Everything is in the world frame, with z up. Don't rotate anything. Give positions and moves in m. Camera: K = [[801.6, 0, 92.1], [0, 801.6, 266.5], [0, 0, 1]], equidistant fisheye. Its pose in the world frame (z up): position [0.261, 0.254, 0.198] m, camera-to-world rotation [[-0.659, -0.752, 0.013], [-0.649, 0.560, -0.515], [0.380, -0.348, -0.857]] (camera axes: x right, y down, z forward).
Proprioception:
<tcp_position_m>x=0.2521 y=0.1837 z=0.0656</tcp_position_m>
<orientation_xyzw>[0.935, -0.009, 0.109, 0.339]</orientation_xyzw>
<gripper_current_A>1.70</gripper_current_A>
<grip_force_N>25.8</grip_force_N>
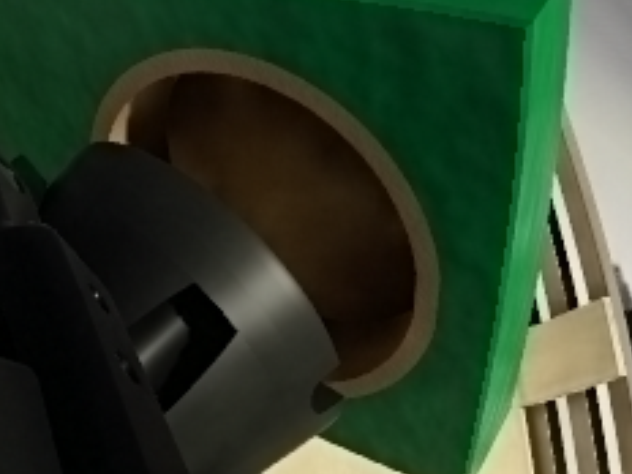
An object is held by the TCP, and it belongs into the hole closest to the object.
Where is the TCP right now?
x=0.2521 y=0.1837 z=0.0656
